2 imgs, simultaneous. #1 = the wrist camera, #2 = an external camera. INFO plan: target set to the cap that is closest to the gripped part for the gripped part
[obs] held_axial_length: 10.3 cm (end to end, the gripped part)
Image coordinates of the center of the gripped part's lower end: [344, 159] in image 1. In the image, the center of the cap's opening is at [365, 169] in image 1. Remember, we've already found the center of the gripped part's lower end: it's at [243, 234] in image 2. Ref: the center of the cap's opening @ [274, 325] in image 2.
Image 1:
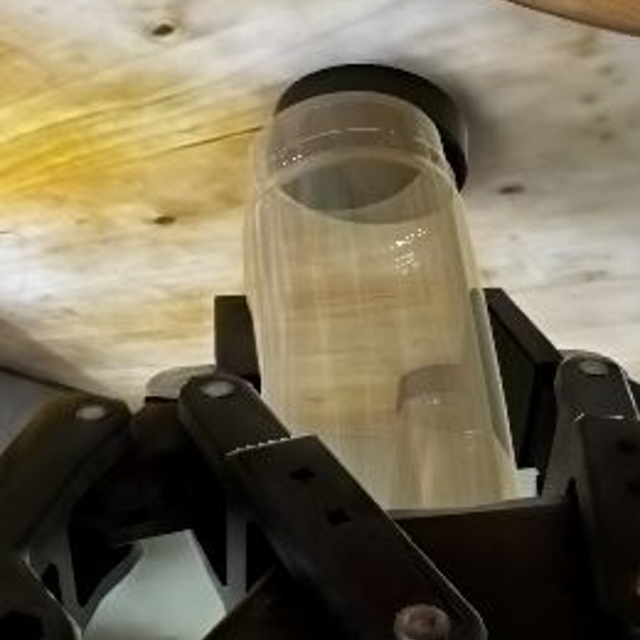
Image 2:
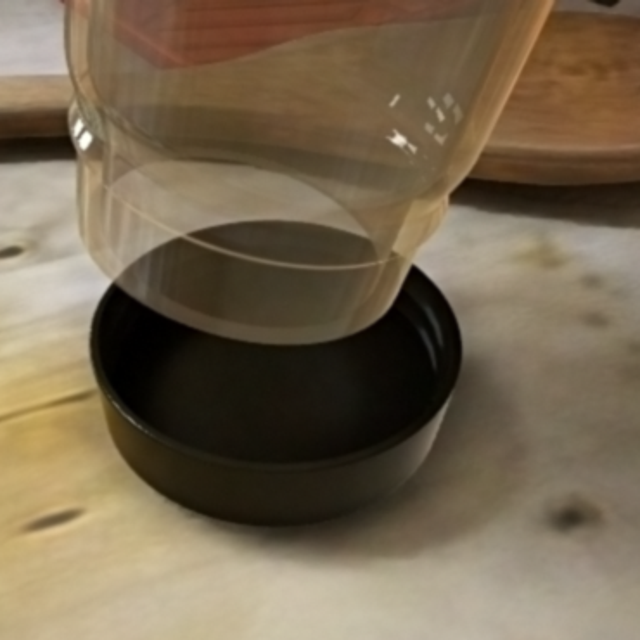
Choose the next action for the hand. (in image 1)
Swing the gripped part's back end 12° to the left and 3° further from the camera, pivoting on its leading end. Move the gripped part 5.3 mm to the right and 11.0 mm further from the camera. Then guide it straight in.
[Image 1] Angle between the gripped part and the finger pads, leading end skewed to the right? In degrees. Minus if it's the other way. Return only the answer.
1
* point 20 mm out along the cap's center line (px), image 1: [358, 239]
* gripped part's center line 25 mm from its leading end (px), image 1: [357, 252]
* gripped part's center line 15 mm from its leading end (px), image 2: [270, 121]
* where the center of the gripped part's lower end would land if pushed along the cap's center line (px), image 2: [243, 272]
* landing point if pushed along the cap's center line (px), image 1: [346, 138]
